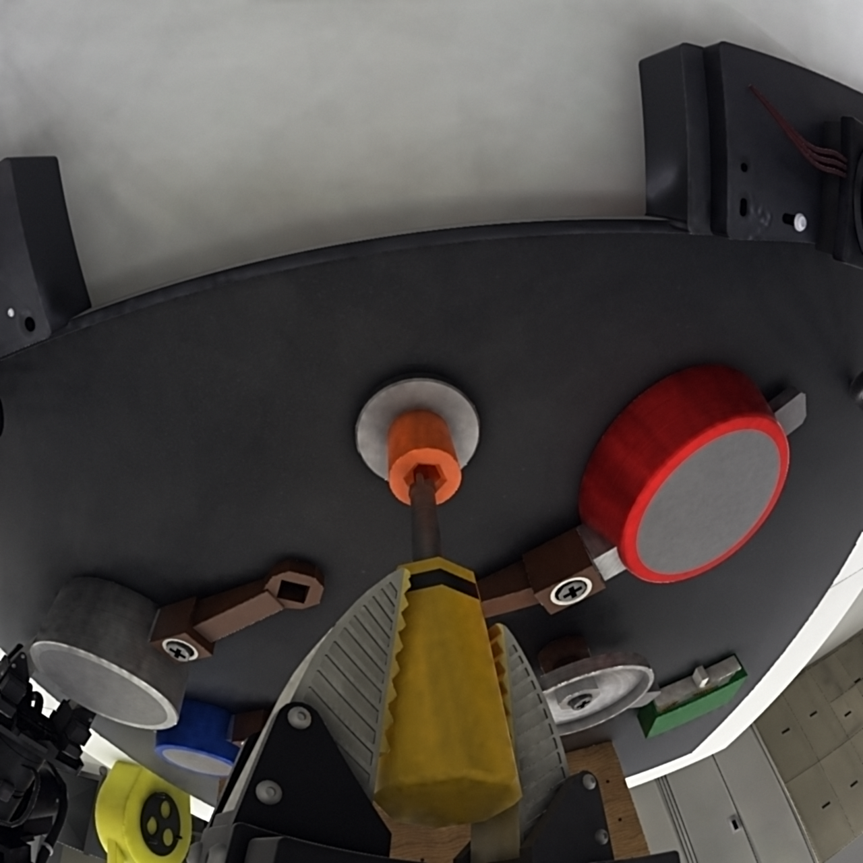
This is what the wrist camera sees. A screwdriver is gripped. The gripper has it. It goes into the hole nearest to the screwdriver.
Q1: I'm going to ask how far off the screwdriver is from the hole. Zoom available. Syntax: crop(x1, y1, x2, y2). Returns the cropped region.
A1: crop(380, 420, 480, 520)
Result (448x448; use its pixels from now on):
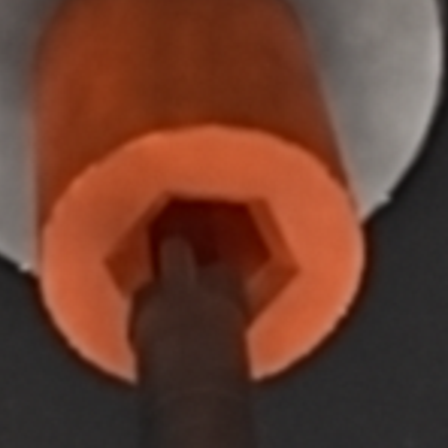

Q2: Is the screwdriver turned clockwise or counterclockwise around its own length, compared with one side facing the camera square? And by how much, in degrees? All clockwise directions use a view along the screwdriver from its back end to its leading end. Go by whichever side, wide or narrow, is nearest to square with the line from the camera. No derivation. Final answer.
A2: 34° clockwise

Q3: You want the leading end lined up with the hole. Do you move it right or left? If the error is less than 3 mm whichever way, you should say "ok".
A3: ok

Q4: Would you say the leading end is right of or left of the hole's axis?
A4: Left

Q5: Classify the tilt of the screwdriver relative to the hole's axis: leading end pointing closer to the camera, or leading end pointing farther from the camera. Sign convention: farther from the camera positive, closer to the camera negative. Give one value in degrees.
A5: 10

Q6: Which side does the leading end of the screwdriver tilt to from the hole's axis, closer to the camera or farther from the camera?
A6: Farther

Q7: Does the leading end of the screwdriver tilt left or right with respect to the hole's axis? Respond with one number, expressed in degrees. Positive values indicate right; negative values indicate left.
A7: 2
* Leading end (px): [186, 281]
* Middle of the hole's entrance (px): [202, 266]
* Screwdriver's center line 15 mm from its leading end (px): [192, 366]
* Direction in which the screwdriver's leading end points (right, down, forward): [-0.05, -0.34, 0.94]
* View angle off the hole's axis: 37°
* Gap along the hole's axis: 2 mm
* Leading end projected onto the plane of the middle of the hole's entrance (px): [184, 267]
